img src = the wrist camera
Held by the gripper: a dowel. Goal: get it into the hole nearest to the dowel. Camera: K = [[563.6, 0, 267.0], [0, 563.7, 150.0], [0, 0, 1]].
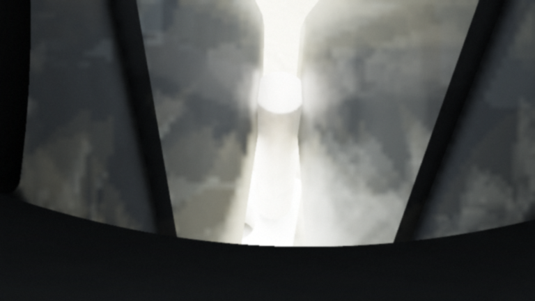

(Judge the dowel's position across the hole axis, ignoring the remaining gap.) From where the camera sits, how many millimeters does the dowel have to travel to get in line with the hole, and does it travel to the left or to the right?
9 mm, to the left
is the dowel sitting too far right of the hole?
yes
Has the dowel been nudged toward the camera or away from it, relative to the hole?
Away from it
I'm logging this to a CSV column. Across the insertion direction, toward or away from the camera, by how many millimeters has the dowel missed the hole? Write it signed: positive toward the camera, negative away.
-3
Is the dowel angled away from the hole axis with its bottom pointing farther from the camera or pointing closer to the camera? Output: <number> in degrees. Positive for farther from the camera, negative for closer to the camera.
-1
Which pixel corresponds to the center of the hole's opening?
(235, 219)
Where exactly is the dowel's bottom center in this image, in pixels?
(273, 202)
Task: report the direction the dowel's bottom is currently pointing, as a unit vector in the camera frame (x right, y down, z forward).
[-0.01, 0.48, 0.88]
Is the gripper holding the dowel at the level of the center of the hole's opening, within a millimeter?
No
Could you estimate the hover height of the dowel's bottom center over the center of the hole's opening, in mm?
4 mm
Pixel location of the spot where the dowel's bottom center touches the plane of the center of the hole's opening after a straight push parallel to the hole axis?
(273, 208)
